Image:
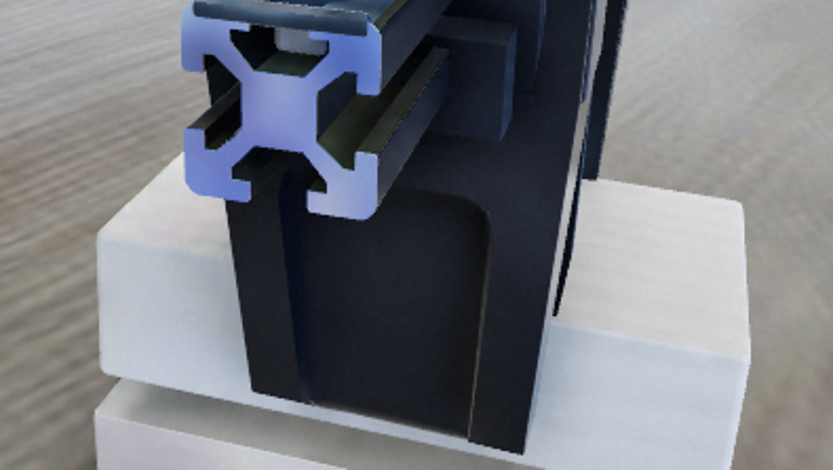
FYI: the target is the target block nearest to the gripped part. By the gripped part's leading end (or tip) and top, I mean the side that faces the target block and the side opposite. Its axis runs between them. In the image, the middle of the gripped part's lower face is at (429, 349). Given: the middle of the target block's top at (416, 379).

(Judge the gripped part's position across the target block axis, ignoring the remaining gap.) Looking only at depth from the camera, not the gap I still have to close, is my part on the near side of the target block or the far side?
It's on the near side.
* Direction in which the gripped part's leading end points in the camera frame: [-0.07, 0.95, 0.32]

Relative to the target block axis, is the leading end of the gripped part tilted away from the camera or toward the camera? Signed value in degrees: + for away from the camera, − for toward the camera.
-1

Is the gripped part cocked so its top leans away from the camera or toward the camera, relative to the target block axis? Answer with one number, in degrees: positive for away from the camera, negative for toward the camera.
+1
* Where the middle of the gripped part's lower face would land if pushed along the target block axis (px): (426, 389)

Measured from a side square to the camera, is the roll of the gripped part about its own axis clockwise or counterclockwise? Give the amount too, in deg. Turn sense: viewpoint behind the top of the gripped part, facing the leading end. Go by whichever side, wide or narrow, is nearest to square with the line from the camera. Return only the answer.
11° clockwise
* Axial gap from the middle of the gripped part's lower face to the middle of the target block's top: 5.0 mm
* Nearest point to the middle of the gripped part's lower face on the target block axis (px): (418, 339)
